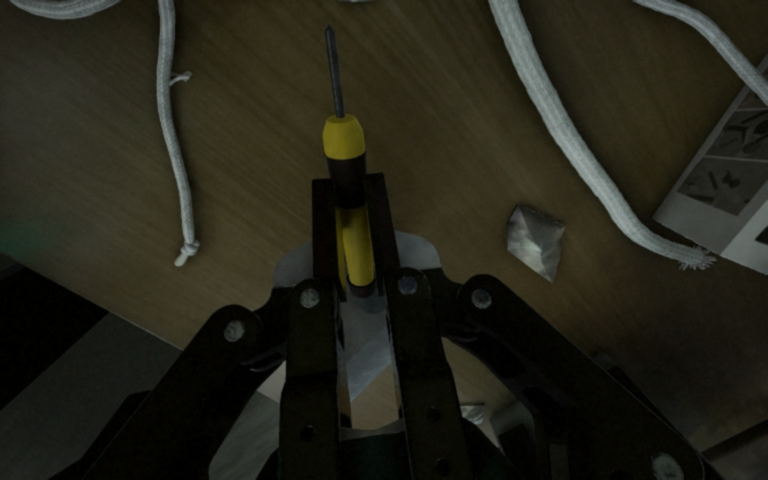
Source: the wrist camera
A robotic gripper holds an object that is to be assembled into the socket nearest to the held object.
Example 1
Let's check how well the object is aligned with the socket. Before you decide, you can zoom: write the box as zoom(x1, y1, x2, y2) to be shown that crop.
zoom(280, 170, 450, 340)
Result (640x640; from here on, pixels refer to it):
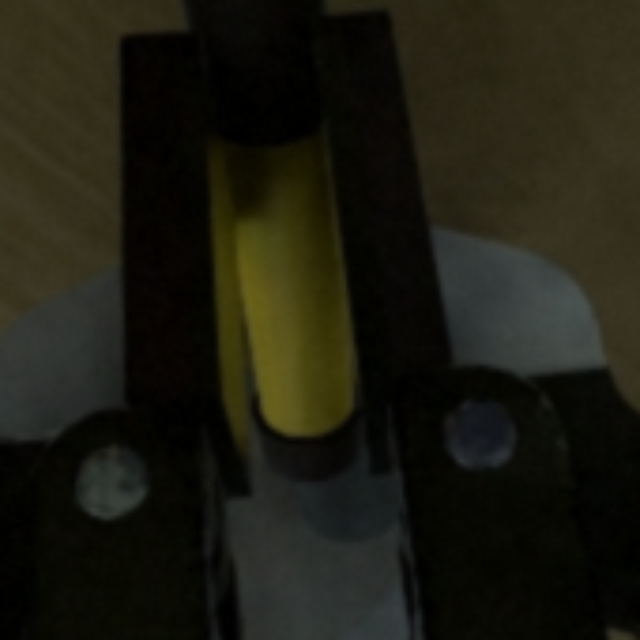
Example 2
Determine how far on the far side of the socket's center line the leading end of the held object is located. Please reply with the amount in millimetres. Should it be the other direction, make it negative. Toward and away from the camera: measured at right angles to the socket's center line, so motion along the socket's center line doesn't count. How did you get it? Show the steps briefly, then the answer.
Leading end at (314, 454), socket at (354, 487)
Gap along the axis ≈ 7.2 mm
Pushed straight in, it lands at (323, 481)
Its miss has a component of 15.0 px away from the camera
Scale that way ≈ 6.85 px/mm
Offset = 15.0 / 6.85 = 2.2 mm
So: 2.2
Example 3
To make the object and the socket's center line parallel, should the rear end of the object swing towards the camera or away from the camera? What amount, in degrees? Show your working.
If it were straight, the object would be seen about 31° from end-on
It's seen about 43° from end-on
Its rear end leans 43 - 31 = 12° away from the camera, so its leading end points towards the camera
So: 12° towards
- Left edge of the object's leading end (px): (267, 464)
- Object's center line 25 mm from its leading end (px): (294, 302)
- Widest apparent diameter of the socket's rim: 118 px
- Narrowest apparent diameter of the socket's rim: 104 px
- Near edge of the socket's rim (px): (369, 540)
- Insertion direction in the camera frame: [0.10, 0.62, 0.78]
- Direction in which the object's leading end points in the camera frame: [0.05, 0.78, 0.63]
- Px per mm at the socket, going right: 7.8
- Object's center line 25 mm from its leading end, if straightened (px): (279, 339)
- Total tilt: 13°
